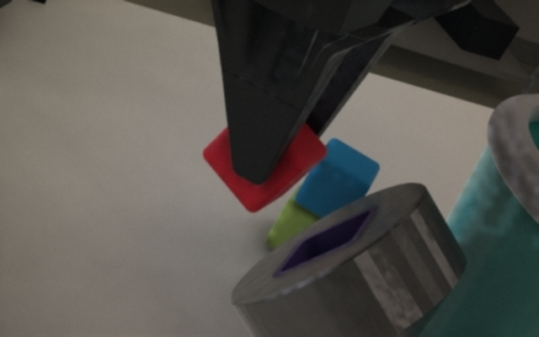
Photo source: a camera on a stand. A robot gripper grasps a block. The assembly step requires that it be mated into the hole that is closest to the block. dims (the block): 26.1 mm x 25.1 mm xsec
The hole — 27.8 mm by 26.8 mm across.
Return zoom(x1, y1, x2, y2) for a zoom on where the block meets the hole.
zoom(240, 130, 440, 330)
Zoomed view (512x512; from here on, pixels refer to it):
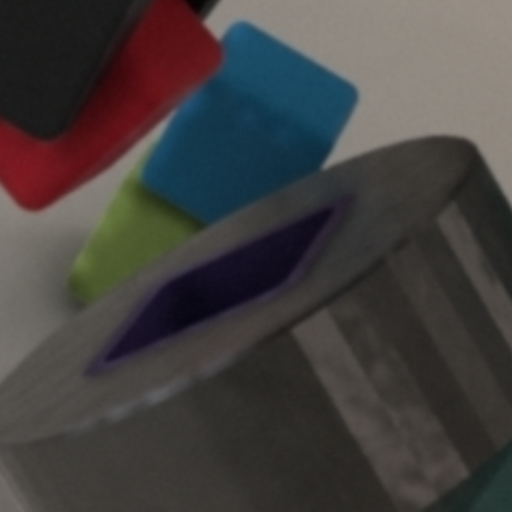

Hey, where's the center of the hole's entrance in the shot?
(220, 283)

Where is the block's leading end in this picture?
(133, 138)

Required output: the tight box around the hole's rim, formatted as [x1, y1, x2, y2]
[97, 202, 340, 367]

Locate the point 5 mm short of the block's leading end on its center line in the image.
(107, 108)

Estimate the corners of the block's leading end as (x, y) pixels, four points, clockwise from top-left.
(27, 223), (164, 99), (235, 56), (104, 174)

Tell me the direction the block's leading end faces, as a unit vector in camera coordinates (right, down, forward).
[0.64, 0.76, -0.10]

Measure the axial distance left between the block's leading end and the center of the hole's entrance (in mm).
22

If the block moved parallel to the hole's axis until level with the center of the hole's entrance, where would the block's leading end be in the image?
(219, 283)

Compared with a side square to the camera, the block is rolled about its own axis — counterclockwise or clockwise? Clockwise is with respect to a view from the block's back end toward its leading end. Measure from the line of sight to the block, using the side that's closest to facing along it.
clockwise

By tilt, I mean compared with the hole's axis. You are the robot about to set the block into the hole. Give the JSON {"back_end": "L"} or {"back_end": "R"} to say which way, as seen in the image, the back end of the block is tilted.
{"back_end": "L"}

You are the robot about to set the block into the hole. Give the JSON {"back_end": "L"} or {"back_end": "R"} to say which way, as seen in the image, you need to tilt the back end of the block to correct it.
{"back_end": "R"}

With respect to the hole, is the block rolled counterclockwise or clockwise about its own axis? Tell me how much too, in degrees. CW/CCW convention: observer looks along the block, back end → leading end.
1 degree counterclockwise

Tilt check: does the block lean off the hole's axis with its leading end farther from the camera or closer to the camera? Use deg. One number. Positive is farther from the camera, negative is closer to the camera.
-13

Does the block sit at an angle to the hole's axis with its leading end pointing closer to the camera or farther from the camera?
closer

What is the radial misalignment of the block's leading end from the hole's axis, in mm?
0
